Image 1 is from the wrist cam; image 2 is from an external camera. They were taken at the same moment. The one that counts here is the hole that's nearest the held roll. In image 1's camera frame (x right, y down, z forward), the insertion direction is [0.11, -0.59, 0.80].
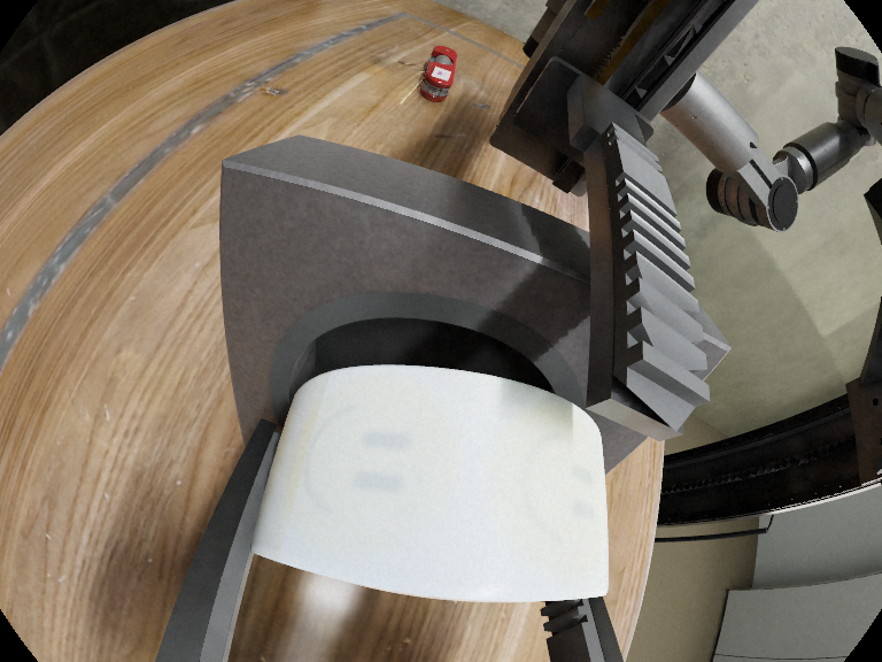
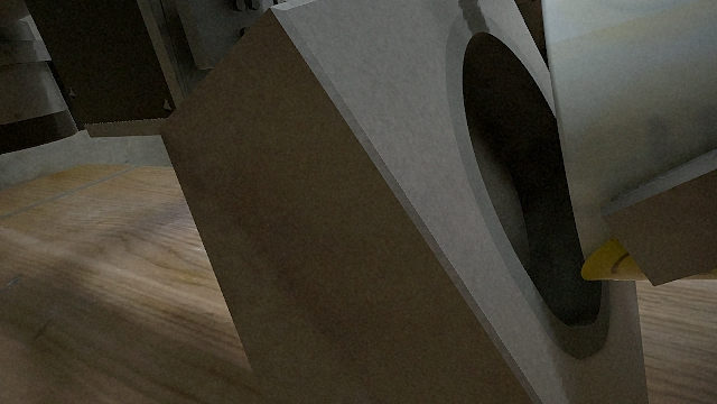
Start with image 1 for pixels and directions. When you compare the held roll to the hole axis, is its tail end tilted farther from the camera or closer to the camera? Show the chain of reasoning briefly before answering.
If it were straight, the held roll would be seen about 56° from end-on
It's seen about 70° from end-on
Its tail end leans 70 - 56 = 14° farther from the camera, so its leading end points closer to the camera
=> farther
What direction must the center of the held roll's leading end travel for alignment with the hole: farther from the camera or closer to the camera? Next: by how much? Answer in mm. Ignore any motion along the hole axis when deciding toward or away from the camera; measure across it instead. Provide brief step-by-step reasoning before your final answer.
Image 1: leading end at [440, 449], hole at [417, 433]
Image 2: leading end at [565, 126], hole at [542, 172]
Let g be the gap along the axis, d the offset away from image 1's camera, and s the offset to the right in image 1
s ≈ 5.7 mm
In image 1 it looks 2.3 mm out along the axis: 0.81 g + 0.59 d - 0.02 s = 2.3
In image 2 it looks -7.9 mm across the axis (down is positive): 0.81 d - 0.59 s = -7.9
Solving: g = 7.1 mm, d = -5.6 mm
=> 5.6 mm farther
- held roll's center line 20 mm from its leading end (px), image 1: [427, 541]
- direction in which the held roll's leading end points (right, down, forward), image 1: [0.13, -0.77, 0.62]
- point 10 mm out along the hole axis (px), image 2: [591, 156]
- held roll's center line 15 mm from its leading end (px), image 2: [649, 109]
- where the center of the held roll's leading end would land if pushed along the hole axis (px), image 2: [532, 139]
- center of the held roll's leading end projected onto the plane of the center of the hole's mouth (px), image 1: [444, 423]
